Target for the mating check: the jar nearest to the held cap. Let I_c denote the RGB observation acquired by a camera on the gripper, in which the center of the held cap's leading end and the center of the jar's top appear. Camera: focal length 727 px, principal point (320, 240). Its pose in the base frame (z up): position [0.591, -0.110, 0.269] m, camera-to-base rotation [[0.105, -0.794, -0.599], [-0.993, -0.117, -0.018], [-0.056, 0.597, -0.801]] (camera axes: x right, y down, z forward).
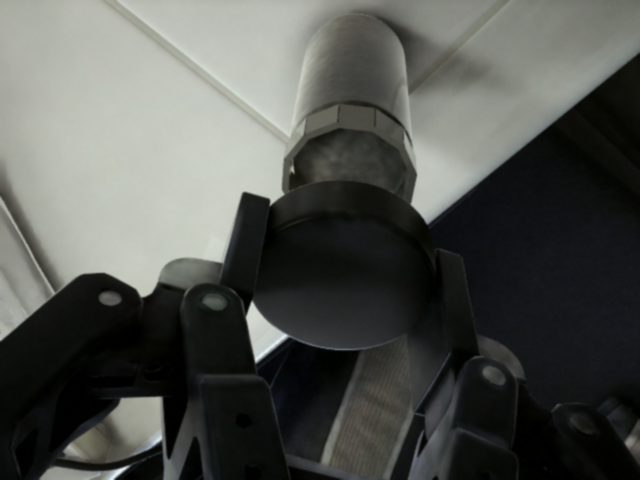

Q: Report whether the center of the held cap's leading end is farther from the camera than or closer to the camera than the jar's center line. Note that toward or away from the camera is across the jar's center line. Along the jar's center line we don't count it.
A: Closer

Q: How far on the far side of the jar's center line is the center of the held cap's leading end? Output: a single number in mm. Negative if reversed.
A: -1.9

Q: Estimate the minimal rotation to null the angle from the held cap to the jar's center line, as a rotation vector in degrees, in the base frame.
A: [1, 4, 0]

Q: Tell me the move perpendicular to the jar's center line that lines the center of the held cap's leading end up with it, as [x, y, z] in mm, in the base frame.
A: [-1.9, -0.7, 0.0]

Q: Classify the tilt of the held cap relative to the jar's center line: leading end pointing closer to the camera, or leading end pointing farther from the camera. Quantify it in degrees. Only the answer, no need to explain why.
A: Closer, 4.2 degrees

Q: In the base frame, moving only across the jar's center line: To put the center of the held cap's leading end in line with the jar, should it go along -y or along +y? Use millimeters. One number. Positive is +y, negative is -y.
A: -0.7

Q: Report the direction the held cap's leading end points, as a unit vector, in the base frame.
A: [0.07, -0.02, -1.00]

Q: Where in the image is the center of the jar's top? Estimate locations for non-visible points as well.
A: (348, 182)

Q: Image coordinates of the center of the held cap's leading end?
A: (343, 252)

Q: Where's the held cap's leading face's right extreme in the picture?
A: (434, 258)

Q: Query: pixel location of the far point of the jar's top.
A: (345, 237)

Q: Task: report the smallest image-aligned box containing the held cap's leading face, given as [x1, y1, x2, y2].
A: [253, 179, 433, 315]

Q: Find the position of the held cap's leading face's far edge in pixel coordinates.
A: (340, 315)

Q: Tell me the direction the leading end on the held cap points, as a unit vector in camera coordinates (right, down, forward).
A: [0.08, -0.65, 0.75]

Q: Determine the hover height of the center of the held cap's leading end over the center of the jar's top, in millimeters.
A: 36.0 mm

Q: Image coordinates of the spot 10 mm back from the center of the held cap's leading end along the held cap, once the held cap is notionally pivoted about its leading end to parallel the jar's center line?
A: (341, 278)

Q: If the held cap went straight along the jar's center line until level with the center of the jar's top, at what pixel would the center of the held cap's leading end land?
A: (346, 176)
